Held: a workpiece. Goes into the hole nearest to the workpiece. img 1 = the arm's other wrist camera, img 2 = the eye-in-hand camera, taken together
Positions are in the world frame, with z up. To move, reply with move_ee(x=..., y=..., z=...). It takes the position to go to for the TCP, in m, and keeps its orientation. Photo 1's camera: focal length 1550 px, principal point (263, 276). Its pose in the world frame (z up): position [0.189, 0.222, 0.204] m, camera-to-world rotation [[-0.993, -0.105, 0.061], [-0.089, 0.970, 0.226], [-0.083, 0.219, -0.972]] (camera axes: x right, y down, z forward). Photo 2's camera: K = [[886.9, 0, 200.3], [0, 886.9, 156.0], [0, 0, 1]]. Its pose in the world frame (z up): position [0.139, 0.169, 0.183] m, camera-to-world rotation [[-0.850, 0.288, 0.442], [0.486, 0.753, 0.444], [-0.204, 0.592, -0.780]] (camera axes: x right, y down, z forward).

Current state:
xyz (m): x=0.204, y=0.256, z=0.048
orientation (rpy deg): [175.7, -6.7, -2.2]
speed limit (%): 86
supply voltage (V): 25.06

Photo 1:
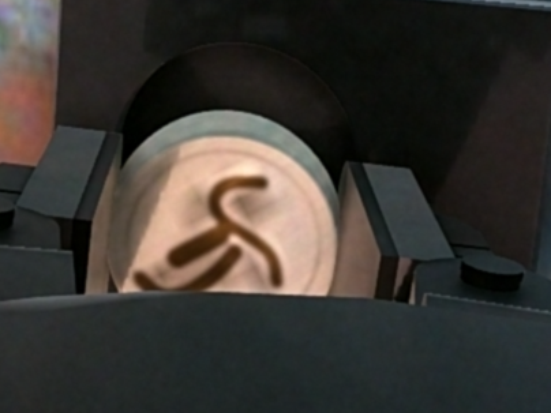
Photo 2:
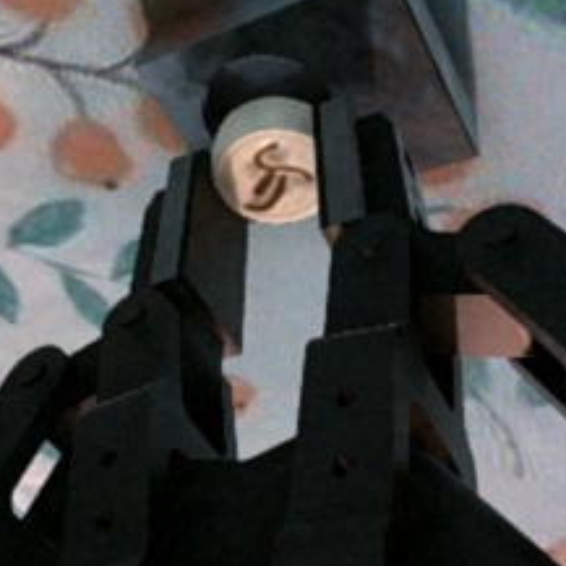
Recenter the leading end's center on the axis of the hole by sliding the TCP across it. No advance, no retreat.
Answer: move_ee(x=0.204, y=0.251, z=0.048)

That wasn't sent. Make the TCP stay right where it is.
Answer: move_ee(x=0.204, y=0.256, z=0.048)

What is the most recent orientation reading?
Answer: [175.7, -6.7, -2.2]
